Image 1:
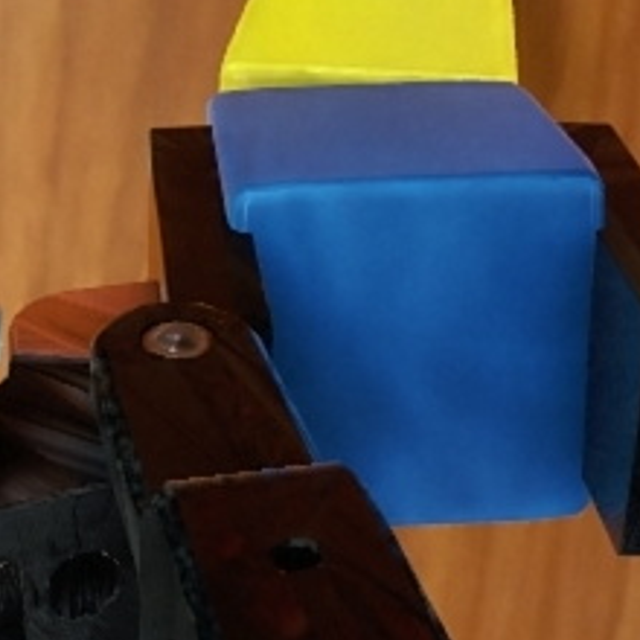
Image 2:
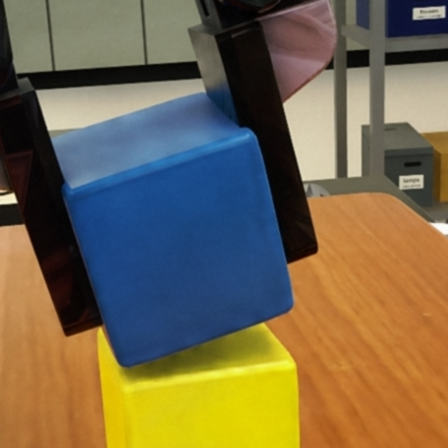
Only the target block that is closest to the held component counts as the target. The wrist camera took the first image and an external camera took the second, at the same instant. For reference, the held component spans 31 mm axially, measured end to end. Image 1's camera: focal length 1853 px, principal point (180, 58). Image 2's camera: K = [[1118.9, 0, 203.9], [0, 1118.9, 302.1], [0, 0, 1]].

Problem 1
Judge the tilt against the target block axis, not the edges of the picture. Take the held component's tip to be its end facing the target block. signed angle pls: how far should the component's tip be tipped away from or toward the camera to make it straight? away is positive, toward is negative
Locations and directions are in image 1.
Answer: -5°
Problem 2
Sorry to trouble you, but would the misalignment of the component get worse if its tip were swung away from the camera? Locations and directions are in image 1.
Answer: Yes
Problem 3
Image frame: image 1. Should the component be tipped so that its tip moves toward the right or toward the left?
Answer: Its tip should move toward the right.
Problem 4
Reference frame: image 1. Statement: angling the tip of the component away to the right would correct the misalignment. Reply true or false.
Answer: true
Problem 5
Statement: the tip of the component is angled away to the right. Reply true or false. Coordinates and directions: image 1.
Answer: false
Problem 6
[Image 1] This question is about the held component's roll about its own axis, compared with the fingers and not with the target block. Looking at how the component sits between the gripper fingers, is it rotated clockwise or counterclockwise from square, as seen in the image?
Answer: Counterclockwise
